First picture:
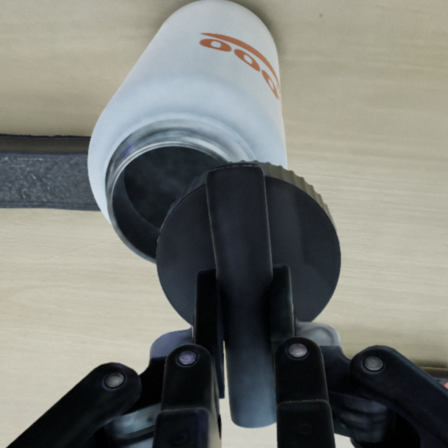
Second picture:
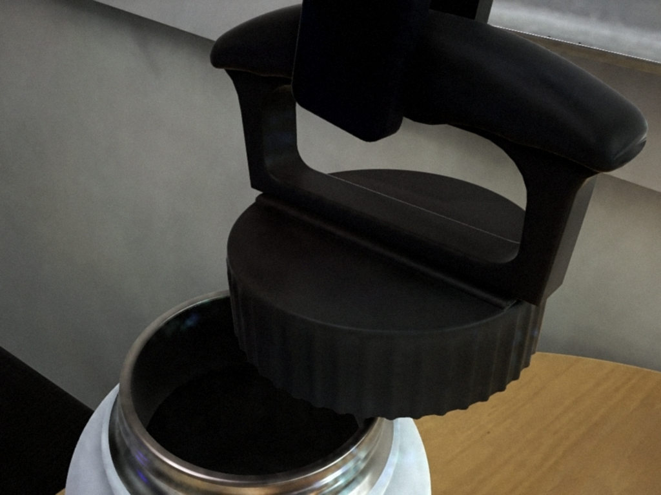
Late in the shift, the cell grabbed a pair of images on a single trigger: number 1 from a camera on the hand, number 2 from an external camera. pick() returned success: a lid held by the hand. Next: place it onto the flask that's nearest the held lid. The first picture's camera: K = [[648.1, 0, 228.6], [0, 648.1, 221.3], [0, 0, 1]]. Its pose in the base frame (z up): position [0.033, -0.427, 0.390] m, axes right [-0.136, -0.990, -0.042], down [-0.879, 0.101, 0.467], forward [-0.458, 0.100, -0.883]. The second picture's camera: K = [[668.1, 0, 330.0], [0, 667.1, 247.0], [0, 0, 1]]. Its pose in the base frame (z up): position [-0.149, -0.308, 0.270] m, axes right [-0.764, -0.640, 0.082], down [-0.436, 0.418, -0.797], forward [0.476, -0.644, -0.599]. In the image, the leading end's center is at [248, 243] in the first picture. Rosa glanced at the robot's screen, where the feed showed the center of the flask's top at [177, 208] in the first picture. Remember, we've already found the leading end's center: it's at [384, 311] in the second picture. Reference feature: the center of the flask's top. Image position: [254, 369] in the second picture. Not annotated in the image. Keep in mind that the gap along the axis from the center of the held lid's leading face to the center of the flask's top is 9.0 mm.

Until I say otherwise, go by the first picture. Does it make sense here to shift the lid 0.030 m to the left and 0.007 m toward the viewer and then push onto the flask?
No. Tilt the lid's rear end 8 degrees away from the viewer, pivoting on its leading end. Then make that move, and guide it straight on.
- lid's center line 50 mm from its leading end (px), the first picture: [247, 301]
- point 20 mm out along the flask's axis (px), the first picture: [171, 232]
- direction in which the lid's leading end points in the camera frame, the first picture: [0.04, -0.34, 0.94]
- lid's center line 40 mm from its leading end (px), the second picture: [391, 148]
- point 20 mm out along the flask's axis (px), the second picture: [256, 301]
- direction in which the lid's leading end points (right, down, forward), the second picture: [0.01, 0.86, 0.52]
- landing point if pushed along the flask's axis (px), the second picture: [379, 339]
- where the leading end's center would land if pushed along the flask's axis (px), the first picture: [249, 232]

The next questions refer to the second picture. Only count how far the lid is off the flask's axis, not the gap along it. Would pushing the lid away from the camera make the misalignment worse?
Yes

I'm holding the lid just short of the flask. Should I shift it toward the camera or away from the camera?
I should shift it toward the camera.
